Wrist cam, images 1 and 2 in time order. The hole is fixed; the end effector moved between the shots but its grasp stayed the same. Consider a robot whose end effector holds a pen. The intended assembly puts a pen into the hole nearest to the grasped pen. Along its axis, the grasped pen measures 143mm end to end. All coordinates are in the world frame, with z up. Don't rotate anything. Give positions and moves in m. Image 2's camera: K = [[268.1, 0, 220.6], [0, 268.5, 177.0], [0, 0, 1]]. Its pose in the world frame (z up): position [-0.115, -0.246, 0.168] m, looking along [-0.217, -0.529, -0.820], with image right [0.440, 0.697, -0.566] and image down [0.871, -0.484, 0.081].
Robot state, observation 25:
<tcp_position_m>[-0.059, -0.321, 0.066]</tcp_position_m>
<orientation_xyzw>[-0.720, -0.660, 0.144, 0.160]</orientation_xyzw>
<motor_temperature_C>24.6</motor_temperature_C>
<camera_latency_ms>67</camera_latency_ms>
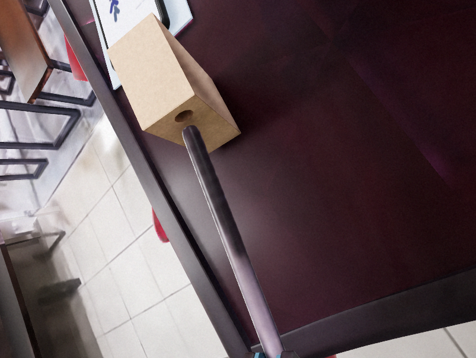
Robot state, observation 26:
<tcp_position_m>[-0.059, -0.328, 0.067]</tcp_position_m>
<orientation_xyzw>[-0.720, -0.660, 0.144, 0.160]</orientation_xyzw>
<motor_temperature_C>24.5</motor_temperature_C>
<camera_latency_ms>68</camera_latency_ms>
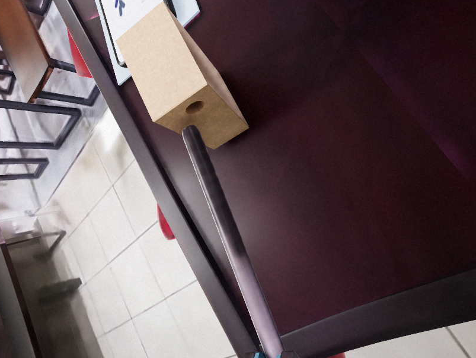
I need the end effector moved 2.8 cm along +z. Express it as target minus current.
[0.000, 0.000, 0.028]
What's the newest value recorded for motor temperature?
24.5 C
